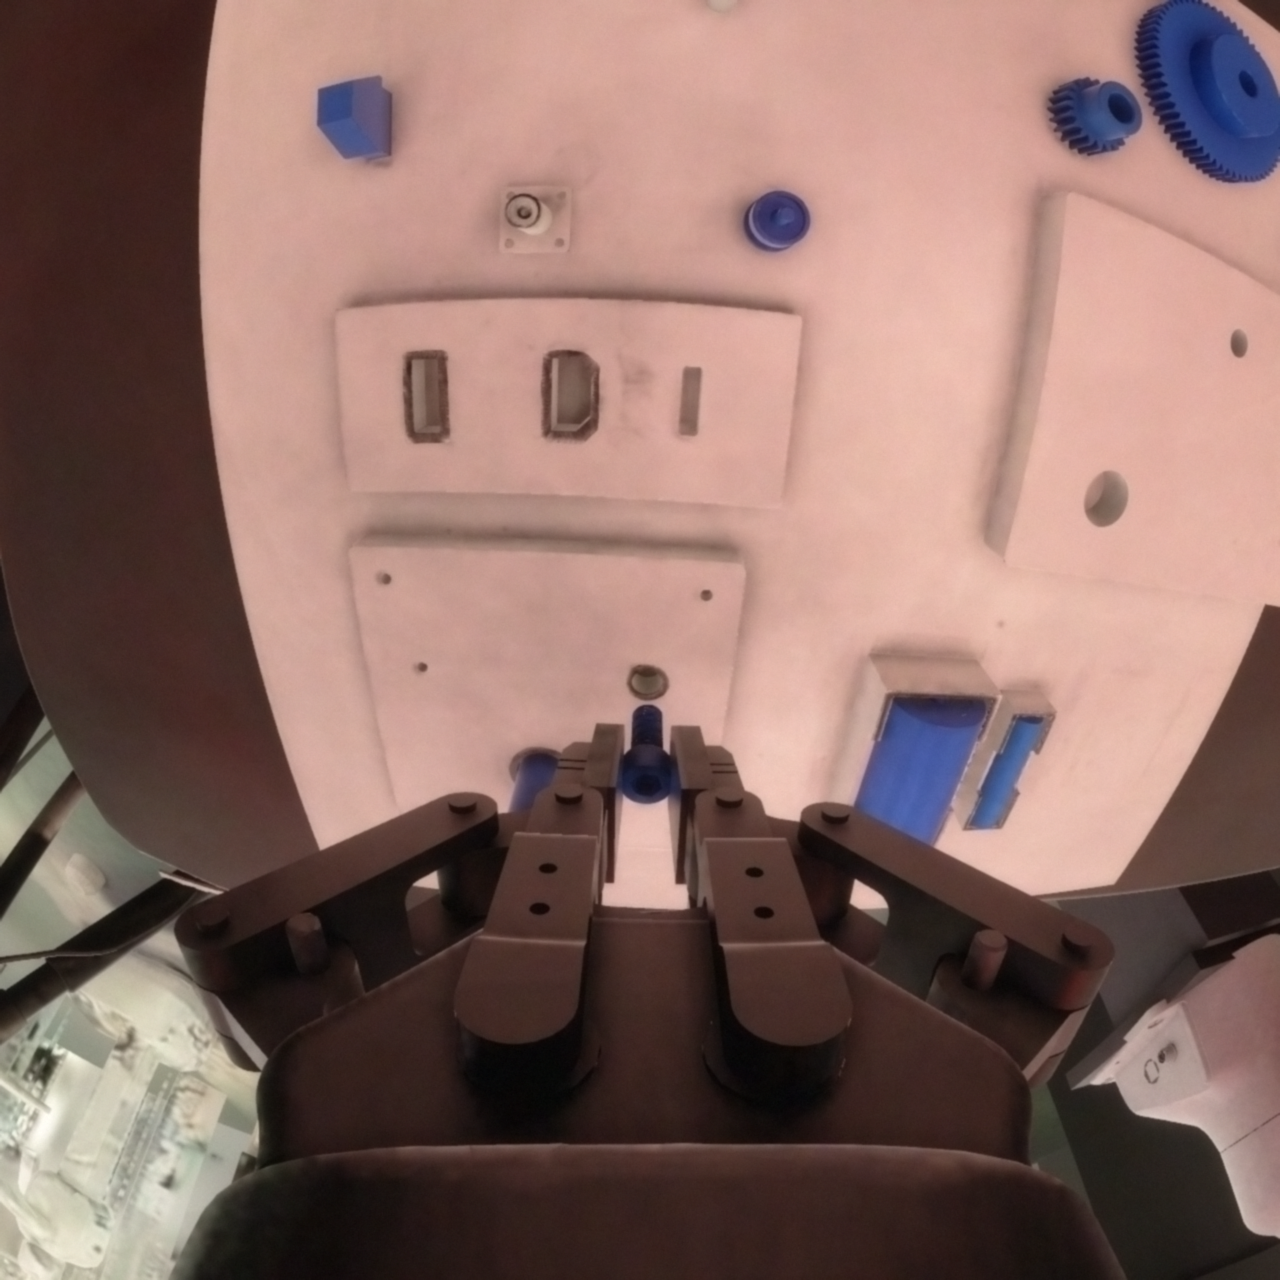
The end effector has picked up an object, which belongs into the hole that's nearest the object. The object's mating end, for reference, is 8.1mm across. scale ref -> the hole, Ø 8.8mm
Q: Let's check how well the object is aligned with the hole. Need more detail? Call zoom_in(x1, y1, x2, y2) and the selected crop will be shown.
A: zoom_in(520, 650, 700, 830)
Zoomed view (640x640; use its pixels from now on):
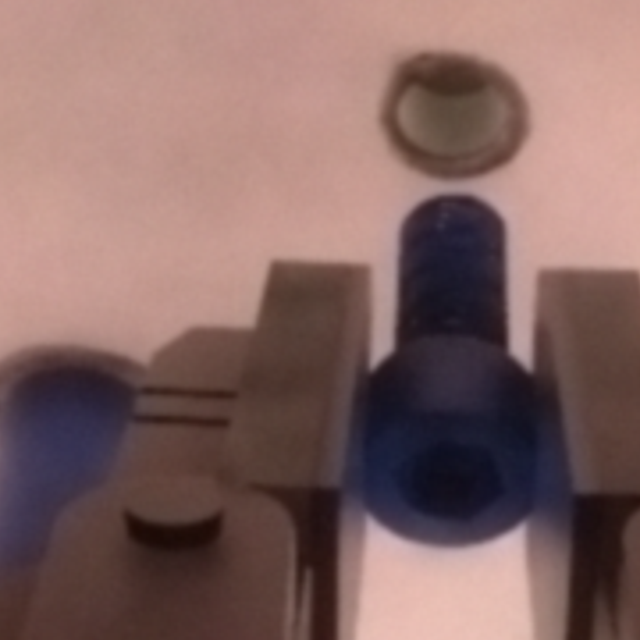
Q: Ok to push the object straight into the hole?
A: Yes. It's lined up and straight, so guide it straight in.
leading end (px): (453, 233)
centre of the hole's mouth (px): (451, 116)
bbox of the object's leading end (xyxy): [399, 190, 506, 275]
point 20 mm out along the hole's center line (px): (446, 264)
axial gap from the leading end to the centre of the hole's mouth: 0.0159 m
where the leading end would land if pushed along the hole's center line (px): (456, 118)
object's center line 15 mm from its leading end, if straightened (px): (449, 358)
